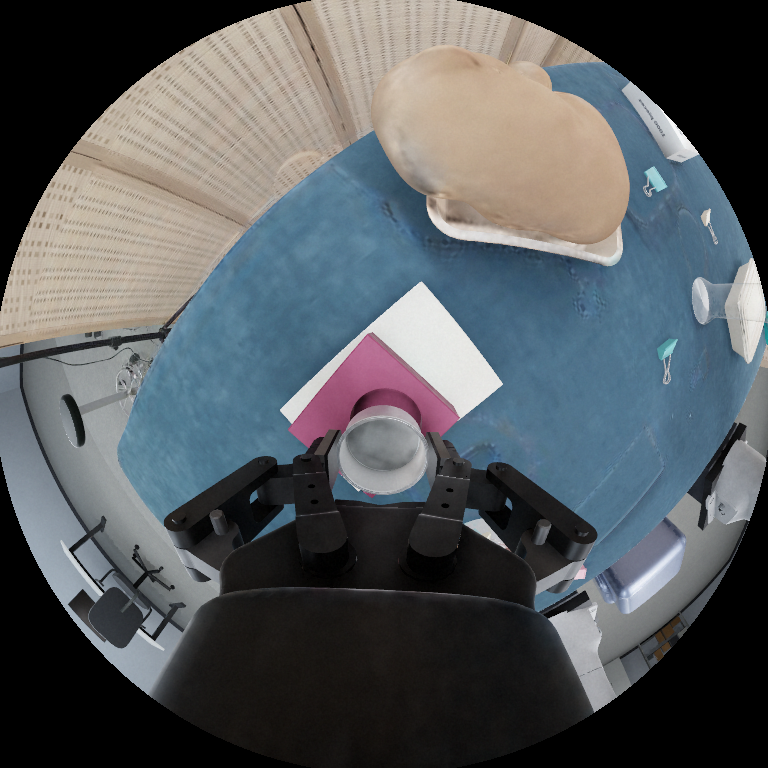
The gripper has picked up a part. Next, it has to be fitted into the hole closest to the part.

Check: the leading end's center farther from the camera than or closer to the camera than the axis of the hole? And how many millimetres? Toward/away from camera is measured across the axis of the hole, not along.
farther, 2.5 mm
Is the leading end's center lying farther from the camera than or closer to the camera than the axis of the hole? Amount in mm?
farther, 2.5 mm
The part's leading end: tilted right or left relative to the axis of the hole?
left
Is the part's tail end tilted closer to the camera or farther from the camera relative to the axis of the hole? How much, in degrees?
farther, 3 degrees
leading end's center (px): (383, 440)
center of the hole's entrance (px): (385, 423)
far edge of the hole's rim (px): (379, 454)
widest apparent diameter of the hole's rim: 72 px
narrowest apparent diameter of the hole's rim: 67 px
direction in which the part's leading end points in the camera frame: [0.01, -0.28, 0.96]
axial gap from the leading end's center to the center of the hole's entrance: 21.5 mm
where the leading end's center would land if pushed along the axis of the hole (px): (385, 427)
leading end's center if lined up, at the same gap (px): (383, 436)
